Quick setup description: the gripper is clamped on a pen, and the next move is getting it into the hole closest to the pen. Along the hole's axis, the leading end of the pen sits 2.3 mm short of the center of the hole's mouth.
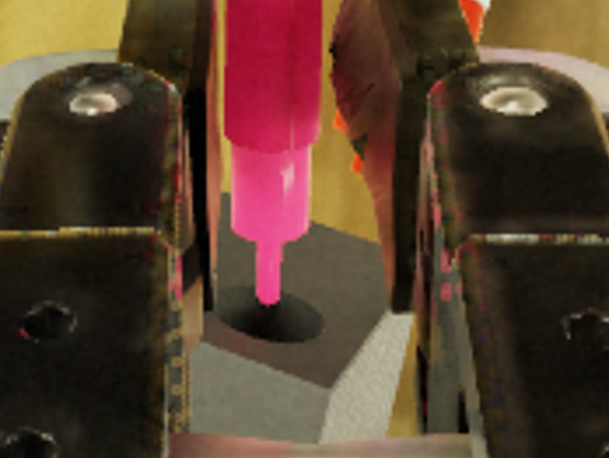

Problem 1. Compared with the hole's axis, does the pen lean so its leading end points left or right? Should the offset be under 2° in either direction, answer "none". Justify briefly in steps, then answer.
Leading end at [268, 303]
30 mm back along its center line: [272, 40]
If it were straight, that would be at [326, 34]
The difference has a component of 50.5 px left
At about 9.94 px/mm, that's 50.5 / 9.94 = 5.1 mm
Its tail end leans asin(5.1 / 30) = 10° that way, so its leading end points right
Final answer: right

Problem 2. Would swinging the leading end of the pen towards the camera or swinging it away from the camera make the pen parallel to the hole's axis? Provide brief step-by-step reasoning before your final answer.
If it were straight, the pen would be seen about 65° from end-on
It's seen about 57° from end-on
Its tail end leans 65 - 57 = 8° towards the camera, so its leading end points away from the camera
Final answer: towards

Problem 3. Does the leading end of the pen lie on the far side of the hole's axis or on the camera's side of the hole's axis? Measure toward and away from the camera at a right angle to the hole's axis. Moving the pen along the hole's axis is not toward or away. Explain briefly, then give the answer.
Leading end at [268, 303], hole at [267, 313]
Gap along the axis ≈ 2.3 mm
Pushed straight in, it lands at [264, 323]
Its miss has a component of 10.2 px towards the camera
Scale that way ≈ 4.2 px/mm
Offset = 10.2 / 4.2 = 2.4 mm
Final answer: camera's side

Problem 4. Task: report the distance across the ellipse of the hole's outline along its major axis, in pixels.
117 px

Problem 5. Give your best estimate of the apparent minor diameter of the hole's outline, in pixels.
52 px

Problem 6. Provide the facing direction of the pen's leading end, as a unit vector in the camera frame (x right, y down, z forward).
[0.00, 0.95, 0.30]
